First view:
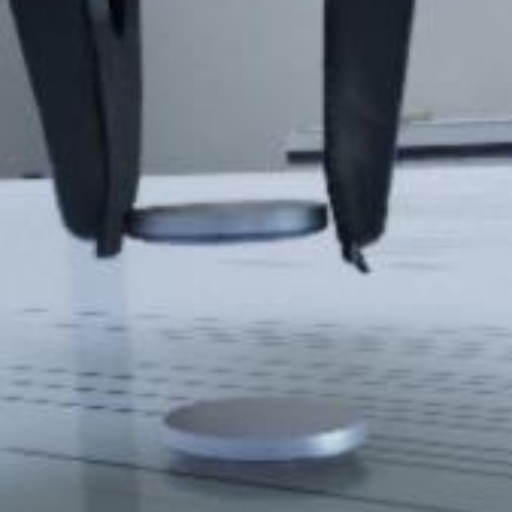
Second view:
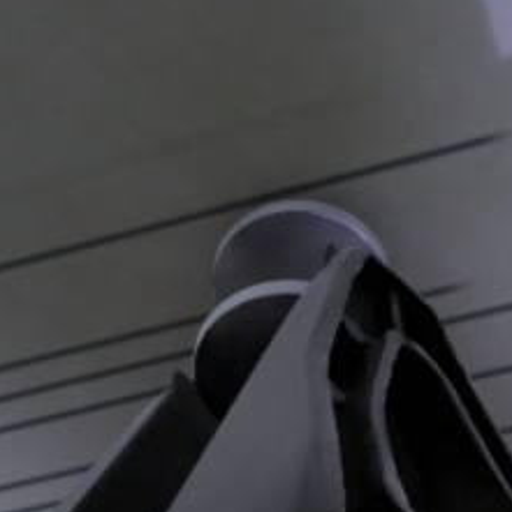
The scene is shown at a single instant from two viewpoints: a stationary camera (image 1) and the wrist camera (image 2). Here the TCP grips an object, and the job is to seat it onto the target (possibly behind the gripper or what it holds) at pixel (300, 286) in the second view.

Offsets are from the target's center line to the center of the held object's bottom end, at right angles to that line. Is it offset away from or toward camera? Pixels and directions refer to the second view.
Toward
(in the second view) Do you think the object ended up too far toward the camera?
Yes
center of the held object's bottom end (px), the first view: (225, 238)
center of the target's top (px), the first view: (261, 415)
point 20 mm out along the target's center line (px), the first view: (249, 217)
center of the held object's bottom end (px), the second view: (293, 356)
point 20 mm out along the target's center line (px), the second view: (290, 391)
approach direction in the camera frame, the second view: [0.03, -0.58, 0.82]
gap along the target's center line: 18 mm
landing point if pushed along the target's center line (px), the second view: (301, 262)
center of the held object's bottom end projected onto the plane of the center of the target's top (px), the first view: (236, 420)
